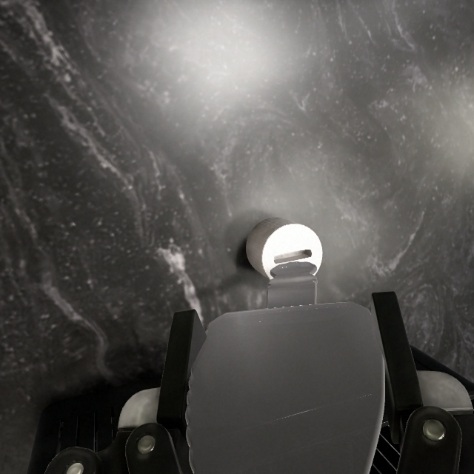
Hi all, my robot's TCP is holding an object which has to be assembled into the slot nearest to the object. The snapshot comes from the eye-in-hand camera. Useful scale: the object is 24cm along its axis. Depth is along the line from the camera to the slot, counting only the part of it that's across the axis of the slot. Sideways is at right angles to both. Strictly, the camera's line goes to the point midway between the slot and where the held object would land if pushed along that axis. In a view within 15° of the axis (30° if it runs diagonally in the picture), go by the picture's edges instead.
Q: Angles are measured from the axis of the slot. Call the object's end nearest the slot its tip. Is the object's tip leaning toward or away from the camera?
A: It's leaning away from the camera.
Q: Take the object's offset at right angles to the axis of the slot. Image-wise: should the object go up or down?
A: Up
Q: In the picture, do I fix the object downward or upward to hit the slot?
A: Fix it upward in the picture.
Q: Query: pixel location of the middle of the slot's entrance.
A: [292, 256]
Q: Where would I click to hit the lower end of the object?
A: [293, 263]
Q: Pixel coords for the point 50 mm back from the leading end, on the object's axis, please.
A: [292, 280]
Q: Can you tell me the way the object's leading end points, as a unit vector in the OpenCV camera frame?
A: [0.13, -0.12, 0.98]
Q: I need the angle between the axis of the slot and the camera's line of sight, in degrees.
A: 25 degrees
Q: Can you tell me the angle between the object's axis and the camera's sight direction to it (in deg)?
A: 10 degrees
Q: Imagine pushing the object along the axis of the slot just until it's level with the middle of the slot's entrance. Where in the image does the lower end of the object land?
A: [292, 262]
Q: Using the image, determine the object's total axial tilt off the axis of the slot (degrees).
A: 23 degrees
